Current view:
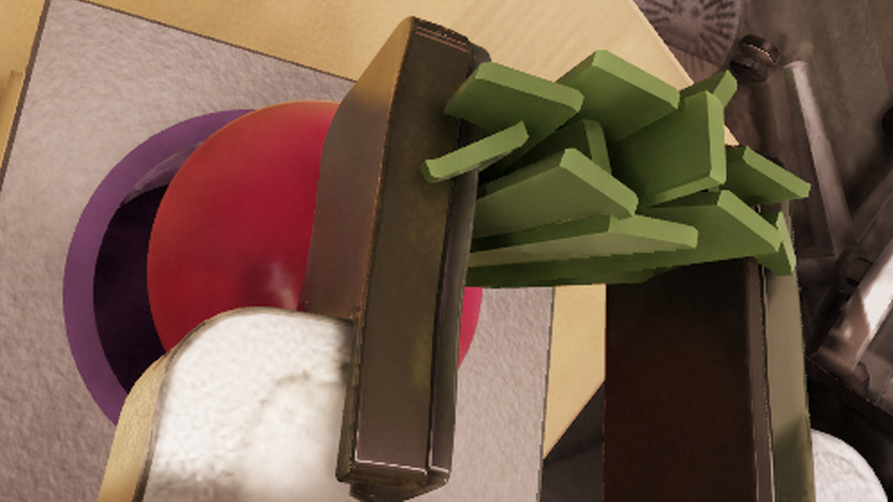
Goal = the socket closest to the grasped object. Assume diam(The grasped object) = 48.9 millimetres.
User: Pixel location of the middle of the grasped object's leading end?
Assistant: (328, 270)

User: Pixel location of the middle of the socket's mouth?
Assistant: (266, 288)

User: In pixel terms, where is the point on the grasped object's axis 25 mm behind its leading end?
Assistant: (401, 243)

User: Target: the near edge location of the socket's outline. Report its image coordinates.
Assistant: (104, 352)

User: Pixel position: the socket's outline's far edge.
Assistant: (401, 235)

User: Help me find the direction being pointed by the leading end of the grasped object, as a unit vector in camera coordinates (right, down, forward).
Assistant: [-0.50, 0.21, 0.84]

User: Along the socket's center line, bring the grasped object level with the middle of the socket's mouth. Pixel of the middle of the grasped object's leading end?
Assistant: (287, 285)

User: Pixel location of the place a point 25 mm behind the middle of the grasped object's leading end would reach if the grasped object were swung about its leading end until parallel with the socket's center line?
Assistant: (402, 240)

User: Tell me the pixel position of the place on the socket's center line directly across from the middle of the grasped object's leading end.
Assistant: (305, 272)

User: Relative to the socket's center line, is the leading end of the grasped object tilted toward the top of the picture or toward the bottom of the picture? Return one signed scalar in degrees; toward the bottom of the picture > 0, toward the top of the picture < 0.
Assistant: 0

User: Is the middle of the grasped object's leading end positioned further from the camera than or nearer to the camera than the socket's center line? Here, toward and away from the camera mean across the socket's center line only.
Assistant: further

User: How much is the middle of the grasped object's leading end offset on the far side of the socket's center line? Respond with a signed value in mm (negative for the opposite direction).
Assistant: 3.2

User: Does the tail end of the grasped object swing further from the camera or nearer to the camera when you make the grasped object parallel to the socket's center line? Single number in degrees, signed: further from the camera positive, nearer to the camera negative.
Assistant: 0
